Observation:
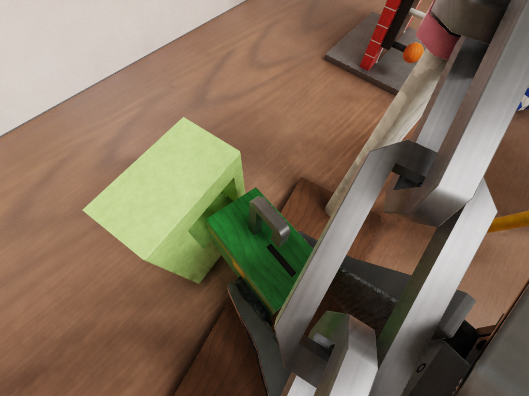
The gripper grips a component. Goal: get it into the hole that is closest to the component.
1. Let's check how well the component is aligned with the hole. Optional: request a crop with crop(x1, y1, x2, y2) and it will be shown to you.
crop(140, 100, 370, 330)
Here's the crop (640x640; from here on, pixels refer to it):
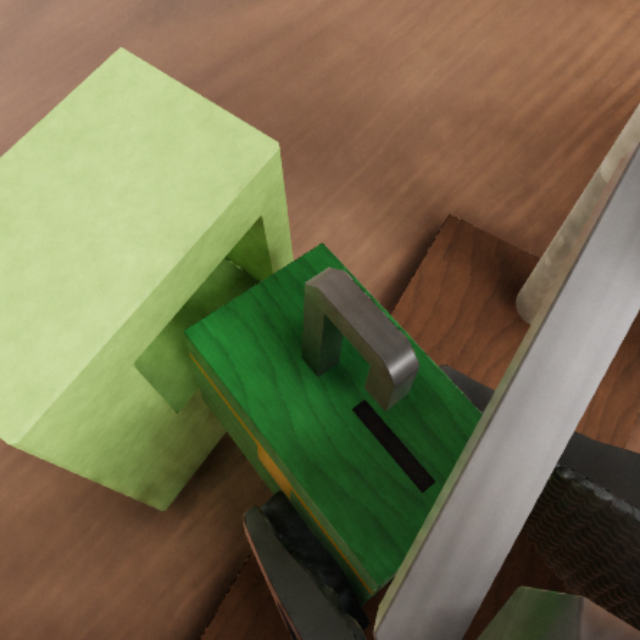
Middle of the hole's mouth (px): (216, 322)
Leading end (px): (259, 324)
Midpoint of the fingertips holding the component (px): (351, 452)
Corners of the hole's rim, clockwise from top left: (261, 214), (276, 291), (177, 414), (132, 364)
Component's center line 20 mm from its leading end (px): (318, 396)
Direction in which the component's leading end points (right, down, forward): [-0.63, -0.69, 0.36]
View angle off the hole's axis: 70.6°
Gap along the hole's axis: 7.2 mm
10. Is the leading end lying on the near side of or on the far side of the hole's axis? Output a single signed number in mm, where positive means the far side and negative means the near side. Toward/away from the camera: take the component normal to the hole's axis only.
2.0
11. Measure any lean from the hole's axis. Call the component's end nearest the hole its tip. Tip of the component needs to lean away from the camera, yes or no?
No
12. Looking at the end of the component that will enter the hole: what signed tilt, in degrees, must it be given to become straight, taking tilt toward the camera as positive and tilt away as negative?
6.7°
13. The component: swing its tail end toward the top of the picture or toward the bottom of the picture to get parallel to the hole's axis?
Up
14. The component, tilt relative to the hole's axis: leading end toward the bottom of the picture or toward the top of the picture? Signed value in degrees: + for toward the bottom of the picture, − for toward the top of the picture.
-14.7
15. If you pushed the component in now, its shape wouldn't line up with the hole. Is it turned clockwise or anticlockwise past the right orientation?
It's turned clockwise past it.
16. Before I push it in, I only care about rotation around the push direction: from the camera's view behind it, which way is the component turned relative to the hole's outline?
Clockwise
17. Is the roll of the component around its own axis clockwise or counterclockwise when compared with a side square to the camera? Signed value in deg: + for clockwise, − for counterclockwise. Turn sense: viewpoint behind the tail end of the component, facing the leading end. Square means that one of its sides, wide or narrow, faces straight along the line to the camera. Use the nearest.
15.0
